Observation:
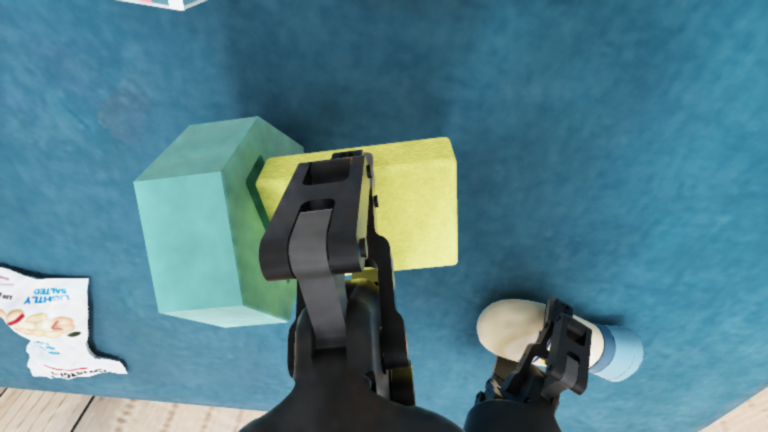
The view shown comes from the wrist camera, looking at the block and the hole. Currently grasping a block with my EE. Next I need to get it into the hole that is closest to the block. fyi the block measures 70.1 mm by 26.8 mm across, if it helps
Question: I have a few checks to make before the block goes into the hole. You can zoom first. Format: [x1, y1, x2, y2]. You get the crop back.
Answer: [180, 10, 550, 380]
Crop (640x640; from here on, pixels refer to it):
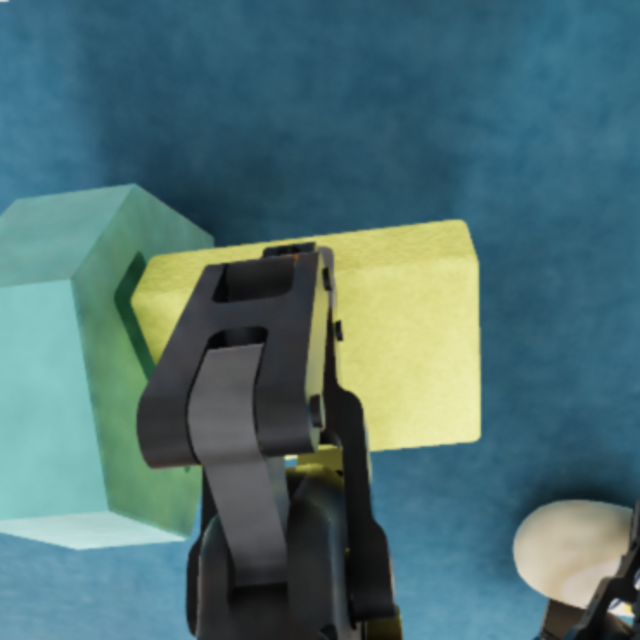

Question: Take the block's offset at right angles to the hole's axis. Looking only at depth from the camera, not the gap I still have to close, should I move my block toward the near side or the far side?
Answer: Toward the near side.
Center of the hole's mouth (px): (164, 367)
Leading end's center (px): (172, 367)
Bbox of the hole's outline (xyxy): [112, 247, 203, 477]
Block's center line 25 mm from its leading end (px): (247, 359)
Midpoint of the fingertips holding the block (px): (316, 353)
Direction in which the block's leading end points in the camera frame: [-0.99, 0.10, 0.07]
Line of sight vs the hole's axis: 69°
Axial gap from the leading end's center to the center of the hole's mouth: 1.6 mm
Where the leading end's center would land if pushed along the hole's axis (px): (167, 368)
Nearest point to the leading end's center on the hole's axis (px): (169, 367)
